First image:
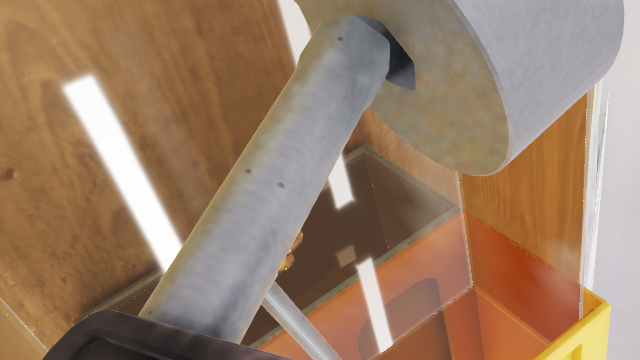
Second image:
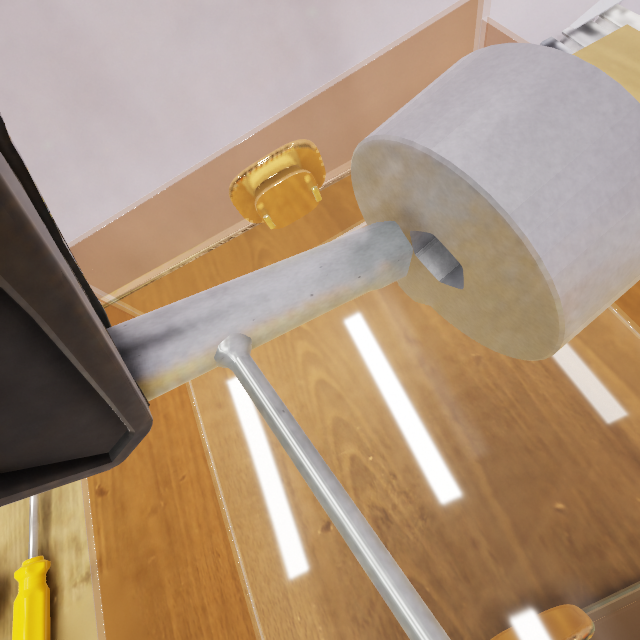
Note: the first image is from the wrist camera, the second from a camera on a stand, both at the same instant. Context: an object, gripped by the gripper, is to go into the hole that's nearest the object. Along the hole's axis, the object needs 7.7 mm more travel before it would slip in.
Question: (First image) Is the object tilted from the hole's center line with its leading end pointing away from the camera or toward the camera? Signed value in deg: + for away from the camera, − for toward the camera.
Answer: 23
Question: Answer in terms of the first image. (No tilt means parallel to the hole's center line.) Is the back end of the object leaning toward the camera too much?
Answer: Yes
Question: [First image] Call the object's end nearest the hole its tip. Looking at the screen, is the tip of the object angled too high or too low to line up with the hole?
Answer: Too high
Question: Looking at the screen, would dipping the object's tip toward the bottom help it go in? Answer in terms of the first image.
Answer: Yes
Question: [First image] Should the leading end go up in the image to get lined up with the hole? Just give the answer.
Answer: No
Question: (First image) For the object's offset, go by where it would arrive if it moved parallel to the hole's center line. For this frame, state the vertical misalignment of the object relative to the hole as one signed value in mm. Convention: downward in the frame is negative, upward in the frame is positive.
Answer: +4.8 mm
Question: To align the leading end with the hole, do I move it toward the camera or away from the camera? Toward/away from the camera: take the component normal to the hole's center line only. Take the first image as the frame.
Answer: Away
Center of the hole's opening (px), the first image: (384, 53)
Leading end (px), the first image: (354, 47)
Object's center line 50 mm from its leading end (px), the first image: (233, 253)
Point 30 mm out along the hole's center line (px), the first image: (280, 139)
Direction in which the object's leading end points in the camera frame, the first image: [0.42, -0.77, 0.48]
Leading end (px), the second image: (390, 249)
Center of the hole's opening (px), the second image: (436, 259)
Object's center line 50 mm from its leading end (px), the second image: (217, 326)
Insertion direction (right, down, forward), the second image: [0.76, -0.65, 0.03]
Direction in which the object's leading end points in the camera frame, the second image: [0.80, -0.40, 0.44]
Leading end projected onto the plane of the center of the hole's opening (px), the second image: (411, 231)
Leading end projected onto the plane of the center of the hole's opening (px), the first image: (382, 24)
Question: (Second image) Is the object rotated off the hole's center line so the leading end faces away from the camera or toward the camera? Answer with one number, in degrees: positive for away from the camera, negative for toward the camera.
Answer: 26
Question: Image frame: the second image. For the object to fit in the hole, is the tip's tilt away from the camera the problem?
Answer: Yes
